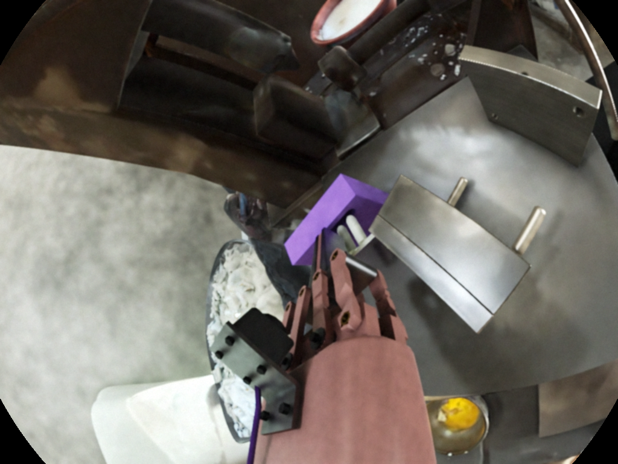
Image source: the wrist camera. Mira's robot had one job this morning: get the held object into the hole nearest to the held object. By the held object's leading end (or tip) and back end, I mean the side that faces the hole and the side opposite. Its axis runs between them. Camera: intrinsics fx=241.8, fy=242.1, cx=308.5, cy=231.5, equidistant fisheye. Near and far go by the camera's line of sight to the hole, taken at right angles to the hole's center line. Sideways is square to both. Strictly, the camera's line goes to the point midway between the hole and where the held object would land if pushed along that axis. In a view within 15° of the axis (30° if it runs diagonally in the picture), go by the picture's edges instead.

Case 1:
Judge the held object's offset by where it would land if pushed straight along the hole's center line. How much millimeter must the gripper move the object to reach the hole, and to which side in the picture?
3 mm to the right
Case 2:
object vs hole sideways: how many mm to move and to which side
3 mm, right
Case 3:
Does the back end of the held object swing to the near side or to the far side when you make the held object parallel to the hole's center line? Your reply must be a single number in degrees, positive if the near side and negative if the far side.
-4
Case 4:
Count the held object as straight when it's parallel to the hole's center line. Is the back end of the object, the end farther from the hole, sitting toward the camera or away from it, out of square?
Toward the camera
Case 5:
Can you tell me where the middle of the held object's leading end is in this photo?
[335, 232]
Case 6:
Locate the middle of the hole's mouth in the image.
[337, 227]
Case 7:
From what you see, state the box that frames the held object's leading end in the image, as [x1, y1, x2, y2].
[318, 213, 354, 248]
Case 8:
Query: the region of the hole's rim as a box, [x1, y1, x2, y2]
[319, 208, 355, 244]
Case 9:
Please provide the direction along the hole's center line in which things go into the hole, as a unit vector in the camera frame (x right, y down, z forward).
[-0.36, -0.76, 0.54]
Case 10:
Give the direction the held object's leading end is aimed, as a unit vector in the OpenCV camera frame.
[-0.31, -0.74, 0.60]
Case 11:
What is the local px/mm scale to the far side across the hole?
0.6
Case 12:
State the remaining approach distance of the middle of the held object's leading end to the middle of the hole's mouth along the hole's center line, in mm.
4 mm
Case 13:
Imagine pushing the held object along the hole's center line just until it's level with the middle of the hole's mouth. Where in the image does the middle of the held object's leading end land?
[334, 229]
